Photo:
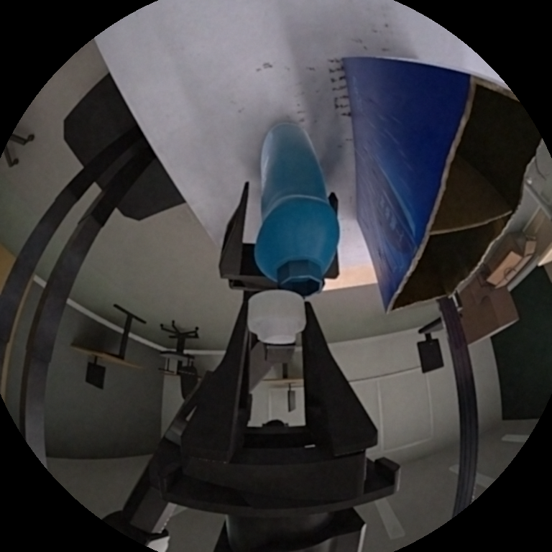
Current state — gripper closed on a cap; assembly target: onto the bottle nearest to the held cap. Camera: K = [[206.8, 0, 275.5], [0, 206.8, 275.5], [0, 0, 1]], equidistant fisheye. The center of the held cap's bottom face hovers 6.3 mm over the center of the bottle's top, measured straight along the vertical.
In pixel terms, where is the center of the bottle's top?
(300, 288)
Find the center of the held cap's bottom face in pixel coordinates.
(276, 304)
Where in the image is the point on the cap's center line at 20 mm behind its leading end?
(276, 337)
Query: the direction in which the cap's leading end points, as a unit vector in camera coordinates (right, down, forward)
[-0.01, -0.83, 0.56]
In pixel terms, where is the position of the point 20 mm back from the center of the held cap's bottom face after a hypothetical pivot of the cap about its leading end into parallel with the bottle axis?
(277, 338)
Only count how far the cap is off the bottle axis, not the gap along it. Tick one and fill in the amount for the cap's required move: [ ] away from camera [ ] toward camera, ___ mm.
Toward camera, 6.0 mm
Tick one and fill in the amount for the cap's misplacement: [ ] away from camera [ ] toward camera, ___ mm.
Away from camera, 6.0 mm
